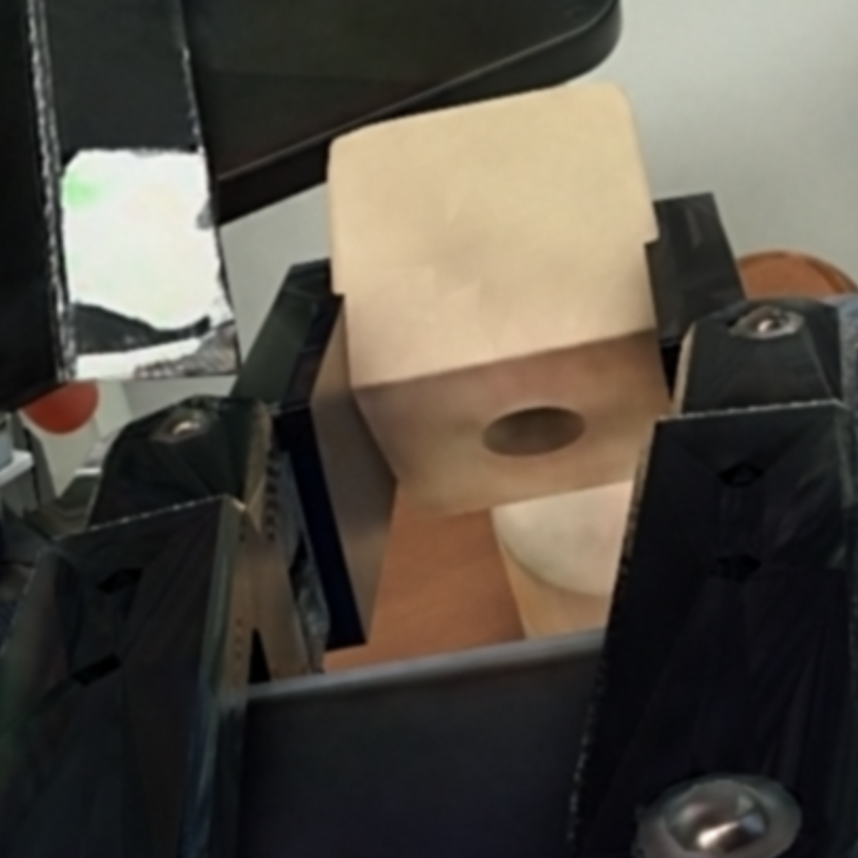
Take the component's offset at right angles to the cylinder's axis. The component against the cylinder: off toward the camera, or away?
toward the camera
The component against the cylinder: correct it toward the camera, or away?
away
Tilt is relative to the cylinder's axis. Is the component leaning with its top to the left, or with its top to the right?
Top to the left
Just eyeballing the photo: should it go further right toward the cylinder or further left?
It should go further right.
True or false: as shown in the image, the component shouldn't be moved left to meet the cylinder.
True
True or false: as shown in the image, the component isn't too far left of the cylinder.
False
